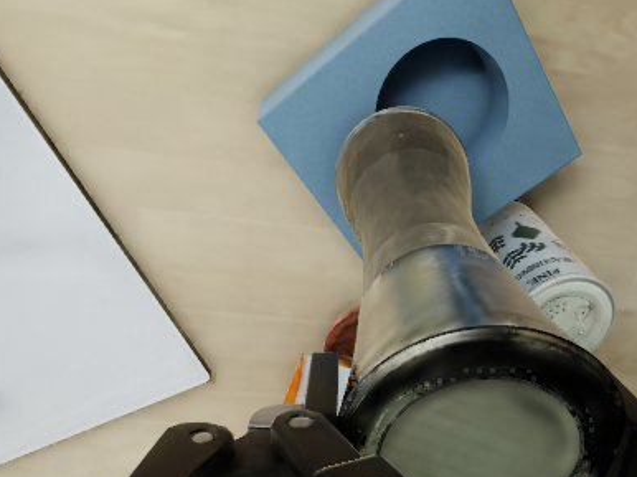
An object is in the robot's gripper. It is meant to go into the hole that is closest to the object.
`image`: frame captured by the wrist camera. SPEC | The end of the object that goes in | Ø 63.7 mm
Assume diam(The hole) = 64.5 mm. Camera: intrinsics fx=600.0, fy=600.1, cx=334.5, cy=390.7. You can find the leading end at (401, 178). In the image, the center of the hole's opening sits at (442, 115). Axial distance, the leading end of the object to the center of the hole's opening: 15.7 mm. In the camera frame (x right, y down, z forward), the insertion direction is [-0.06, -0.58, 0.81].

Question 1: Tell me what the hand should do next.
Swing the object's back end 4.0° right, pivoting on its leading end. Move the object 20 mm right and 24 mm toward the top of the picture. Then slide it straight in.
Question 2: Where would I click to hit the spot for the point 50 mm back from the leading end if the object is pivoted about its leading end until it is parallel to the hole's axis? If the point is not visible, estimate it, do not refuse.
(419, 215)
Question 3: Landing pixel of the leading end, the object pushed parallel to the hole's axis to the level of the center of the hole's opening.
(396, 169)
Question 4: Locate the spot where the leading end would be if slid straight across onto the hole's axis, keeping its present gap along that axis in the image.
(449, 123)
